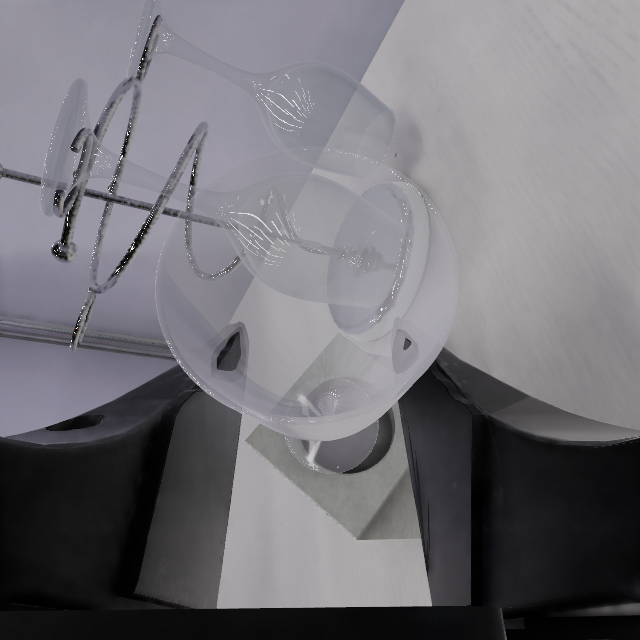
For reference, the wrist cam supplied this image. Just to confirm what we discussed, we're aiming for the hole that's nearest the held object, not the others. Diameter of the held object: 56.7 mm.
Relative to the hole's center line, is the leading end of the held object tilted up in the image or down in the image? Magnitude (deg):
5.0° up
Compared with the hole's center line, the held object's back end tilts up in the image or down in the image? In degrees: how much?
5.0° down
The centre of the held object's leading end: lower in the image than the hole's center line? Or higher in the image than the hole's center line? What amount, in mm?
2.0 mm lower
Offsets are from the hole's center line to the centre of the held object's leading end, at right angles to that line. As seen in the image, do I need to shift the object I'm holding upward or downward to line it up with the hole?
upward
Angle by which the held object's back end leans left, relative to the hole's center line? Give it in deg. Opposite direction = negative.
-0.2
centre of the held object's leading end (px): (330, 423)
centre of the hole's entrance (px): (346, 423)
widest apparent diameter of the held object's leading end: 97 px
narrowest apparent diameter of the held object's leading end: 95 px
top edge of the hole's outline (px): (345, 376)
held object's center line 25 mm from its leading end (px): (329, 417)
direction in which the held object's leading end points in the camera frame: [0.04, 0.35, 0.94]
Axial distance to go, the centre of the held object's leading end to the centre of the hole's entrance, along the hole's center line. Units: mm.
Can't tell exactly from nearly end-on: about 0 to 19 mm. A look from the side would settle it.
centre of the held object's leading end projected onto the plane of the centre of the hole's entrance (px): (330, 426)
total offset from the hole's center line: 9.7 mm
